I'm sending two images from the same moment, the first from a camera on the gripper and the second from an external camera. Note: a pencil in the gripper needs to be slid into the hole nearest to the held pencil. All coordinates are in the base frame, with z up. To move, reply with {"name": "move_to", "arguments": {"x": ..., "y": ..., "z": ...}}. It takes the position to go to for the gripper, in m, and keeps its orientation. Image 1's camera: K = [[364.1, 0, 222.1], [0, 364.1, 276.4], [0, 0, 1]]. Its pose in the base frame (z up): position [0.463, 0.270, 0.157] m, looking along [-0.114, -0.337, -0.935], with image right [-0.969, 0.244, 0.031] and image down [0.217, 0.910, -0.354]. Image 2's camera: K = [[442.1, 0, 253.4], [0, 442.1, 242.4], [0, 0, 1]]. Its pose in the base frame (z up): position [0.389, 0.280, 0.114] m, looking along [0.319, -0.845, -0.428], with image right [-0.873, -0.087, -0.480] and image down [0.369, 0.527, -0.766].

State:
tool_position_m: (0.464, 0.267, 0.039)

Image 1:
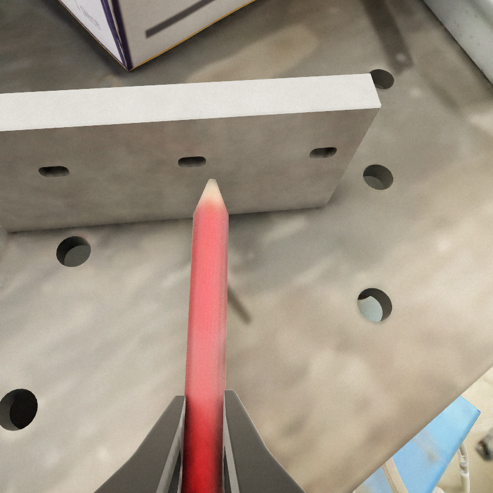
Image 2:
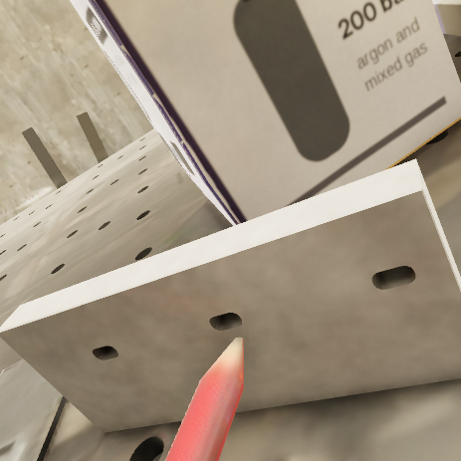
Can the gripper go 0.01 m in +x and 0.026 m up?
{"name": "move_to", "arguments": {"x": 0.474, "y": 0.267, "z": 0.065}}
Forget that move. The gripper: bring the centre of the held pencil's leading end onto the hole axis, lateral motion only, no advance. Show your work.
Now at (0.464, 0.267, 0.039)
Move by (0.007, -0.001, 0.001)
x: 0.464 + 0.007 = 0.471
y: 0.267 - 0.001 = 0.266
z: 0.039 + 0.001 = 0.040
So: {"name": "move_to", "arguments": {"x": 0.471, "y": 0.266, "z": 0.040}}
